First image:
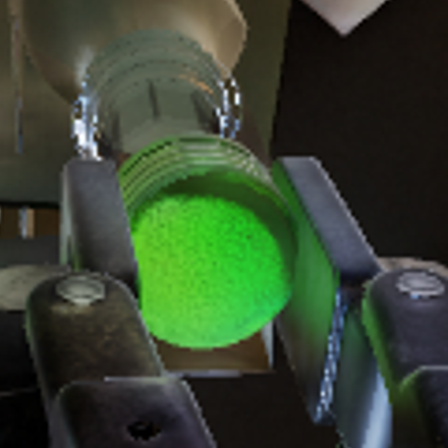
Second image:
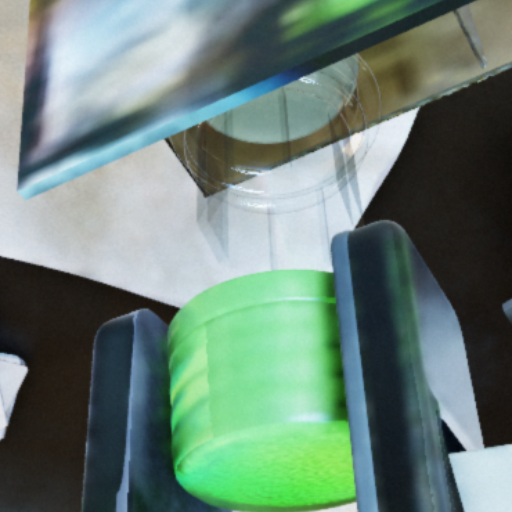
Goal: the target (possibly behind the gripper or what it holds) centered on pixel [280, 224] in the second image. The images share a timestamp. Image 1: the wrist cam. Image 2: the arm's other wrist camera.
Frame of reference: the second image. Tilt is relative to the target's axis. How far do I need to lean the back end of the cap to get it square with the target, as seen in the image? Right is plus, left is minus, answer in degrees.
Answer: -2°

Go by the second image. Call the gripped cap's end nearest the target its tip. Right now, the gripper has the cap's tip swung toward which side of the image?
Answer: Left

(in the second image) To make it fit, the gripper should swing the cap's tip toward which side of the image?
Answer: Right

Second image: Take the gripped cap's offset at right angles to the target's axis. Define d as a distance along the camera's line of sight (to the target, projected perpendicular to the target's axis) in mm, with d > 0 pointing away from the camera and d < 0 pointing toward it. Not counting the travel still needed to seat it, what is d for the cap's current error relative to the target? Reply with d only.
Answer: 2

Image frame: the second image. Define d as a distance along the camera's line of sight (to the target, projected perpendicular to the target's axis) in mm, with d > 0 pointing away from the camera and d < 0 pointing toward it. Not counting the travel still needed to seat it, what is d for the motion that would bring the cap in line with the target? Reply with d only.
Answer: -2

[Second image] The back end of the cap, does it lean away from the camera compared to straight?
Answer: Yes

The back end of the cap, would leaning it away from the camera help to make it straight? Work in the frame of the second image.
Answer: No

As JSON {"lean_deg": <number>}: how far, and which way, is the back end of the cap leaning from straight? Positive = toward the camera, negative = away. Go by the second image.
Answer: {"lean_deg": -9}

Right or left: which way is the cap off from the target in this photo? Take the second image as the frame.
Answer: It's off to the left.

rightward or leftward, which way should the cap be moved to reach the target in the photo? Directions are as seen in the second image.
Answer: rightward
